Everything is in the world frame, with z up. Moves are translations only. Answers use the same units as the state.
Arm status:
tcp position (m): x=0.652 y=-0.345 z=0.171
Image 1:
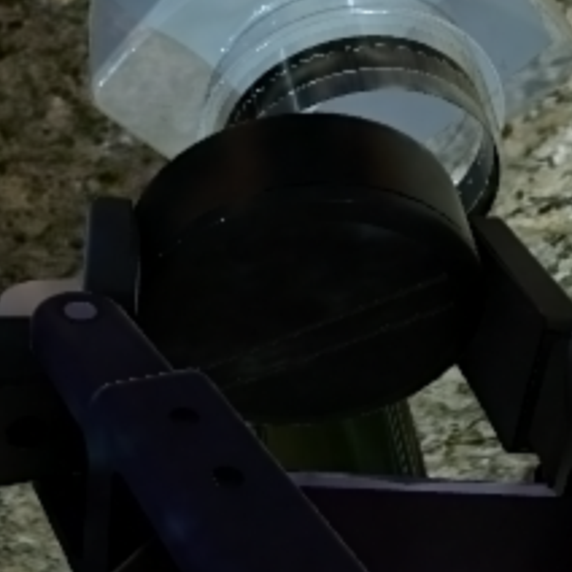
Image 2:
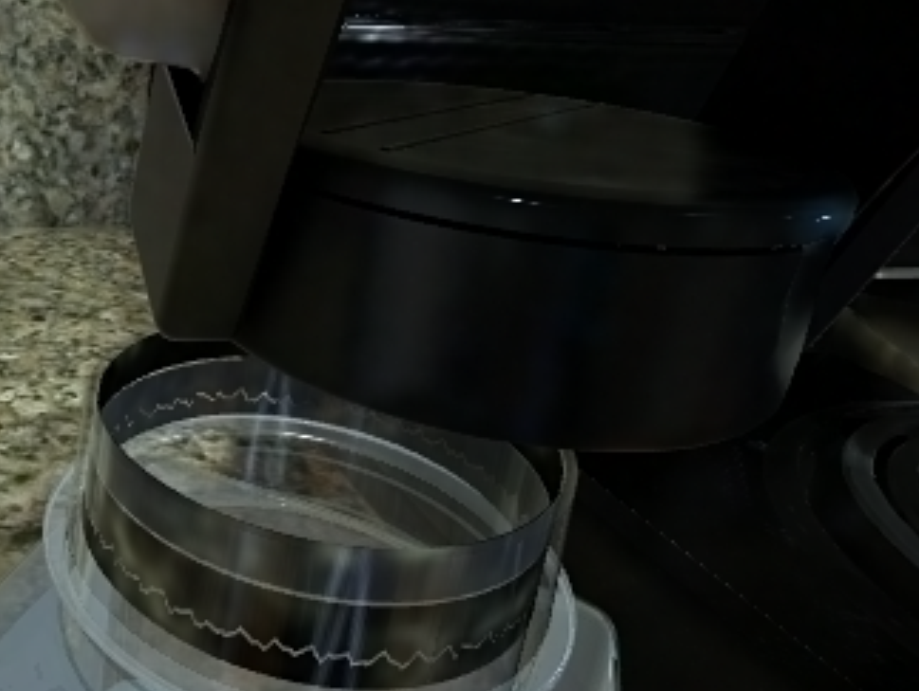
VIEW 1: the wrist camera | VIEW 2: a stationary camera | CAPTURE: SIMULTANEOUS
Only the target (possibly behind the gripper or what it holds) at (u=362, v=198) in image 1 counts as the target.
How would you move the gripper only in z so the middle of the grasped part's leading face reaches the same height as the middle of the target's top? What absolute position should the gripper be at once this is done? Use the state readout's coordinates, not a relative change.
x=0.652 y=-0.345 z=0.161
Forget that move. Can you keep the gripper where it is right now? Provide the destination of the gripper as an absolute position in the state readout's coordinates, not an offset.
x=0.652 y=-0.345 z=0.171
